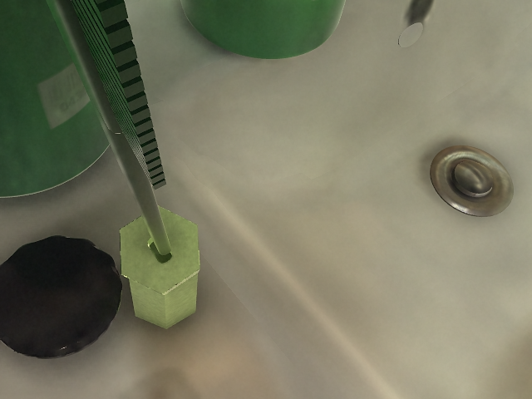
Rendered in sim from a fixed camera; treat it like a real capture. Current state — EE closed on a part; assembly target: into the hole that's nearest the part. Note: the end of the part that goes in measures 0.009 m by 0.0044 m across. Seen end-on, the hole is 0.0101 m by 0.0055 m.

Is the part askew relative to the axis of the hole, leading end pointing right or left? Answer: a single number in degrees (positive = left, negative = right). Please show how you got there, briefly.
Leading end at (161,243)
50 mm back along its center line: (147,206)
If it were straight, that would be at (155,225)
The difference has a component of 8.4 px left
At about 3.81 px/mm, that's 8.4 / 3.81 = 2.2 mm
Its tail end leans asin(2.2 / 50) = 3° that way, so its leading end points right
=> -3

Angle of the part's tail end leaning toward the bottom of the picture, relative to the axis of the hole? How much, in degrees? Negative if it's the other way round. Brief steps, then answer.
Leading end at (161,243)
50 mm back along its center line: (147,206)
If it were straight, that would be at (155,225)
The difference has a component of 19.7 px toward the top of the picture
At about 3.71 px/mm, that's 19.7 / 3.71 = 5.3 mm
Its tail end leans asin(5.3 / 50) = 6° that way, so its leading end points toward the bottom of the picture
=> -6

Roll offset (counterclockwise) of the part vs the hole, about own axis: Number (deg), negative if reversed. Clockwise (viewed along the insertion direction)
-5

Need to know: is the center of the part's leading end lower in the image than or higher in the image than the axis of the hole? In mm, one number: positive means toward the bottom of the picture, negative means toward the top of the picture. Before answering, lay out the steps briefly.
Leading end at (161,243), hole at (159,249)
Gap along the axis ≈ 0.6 mm
Pushed straight in, it lands at (161,243)
Its miss has a component of 5.3 px toward the top of the picture
Scale that way ≈ 2.86 px/mm
Offset = 5.3 / 2.86 = 1.9 mm
=> -1.9
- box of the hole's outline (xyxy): [147, 235, 171, 263]
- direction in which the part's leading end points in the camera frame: [-0.09, 0.27, 0.96]
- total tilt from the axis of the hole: 7°
